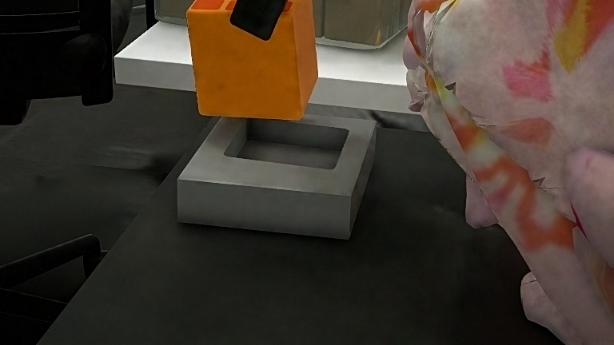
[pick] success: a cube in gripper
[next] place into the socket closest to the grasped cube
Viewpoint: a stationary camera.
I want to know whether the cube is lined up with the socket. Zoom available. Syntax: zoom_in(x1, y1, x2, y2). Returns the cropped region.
zoom_in(110, 0, 410, 300)
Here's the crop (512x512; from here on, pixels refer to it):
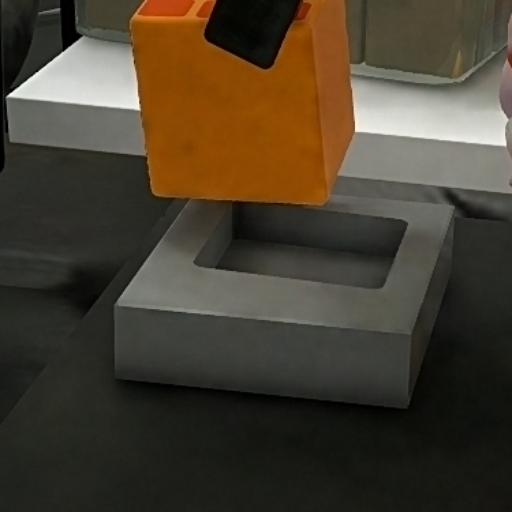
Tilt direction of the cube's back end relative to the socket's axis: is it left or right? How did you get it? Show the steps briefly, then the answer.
Lower end at (256, 166)
30 mm back along its center line: (249, 74)
If it were straight, that would be at (258, 72)
The difference has a component of 9.0 px left
At about 3.33 px/mm, that's 9.0 / 3.33 = 2.7 mm
Its back end leans asin(2.7 / 30) = 5° that way, so its lower end points right
Answer: left
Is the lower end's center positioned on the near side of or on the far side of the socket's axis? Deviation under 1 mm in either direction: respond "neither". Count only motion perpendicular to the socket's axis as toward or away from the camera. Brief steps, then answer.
Lower end at (256, 166), socket at (304, 242)
Gap along the axis ≈ 15.1 mm
Pushed straight in, it lands at (255, 212)
Its miss has a component of 28.7 px to the far side
Scale that way ≈ 1.15 px/mm
Offset = 28.7 / 1.15 = 25.0 mm
Answer: far side
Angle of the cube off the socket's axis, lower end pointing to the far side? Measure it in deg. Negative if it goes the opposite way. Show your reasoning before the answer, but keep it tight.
If it were straight, the cube would be seen about 71° from end-on
It's seen about 67° from end-on
Its back end leans 71 - 67 = 4° to the near side, so its lower end points to the far side
Answer: 4
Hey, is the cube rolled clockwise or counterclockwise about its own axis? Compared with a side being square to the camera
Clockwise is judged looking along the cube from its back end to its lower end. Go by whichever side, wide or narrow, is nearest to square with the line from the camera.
clockwise
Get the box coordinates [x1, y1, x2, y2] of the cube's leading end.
[148, 128, 357, 207]
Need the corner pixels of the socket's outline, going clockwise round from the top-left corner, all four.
(233, 200), (411, 216), (382, 289), (187, 270)
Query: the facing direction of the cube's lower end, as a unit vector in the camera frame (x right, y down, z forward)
[0.06, 0.89, 0.45]
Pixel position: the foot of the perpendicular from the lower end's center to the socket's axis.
(305, 194)
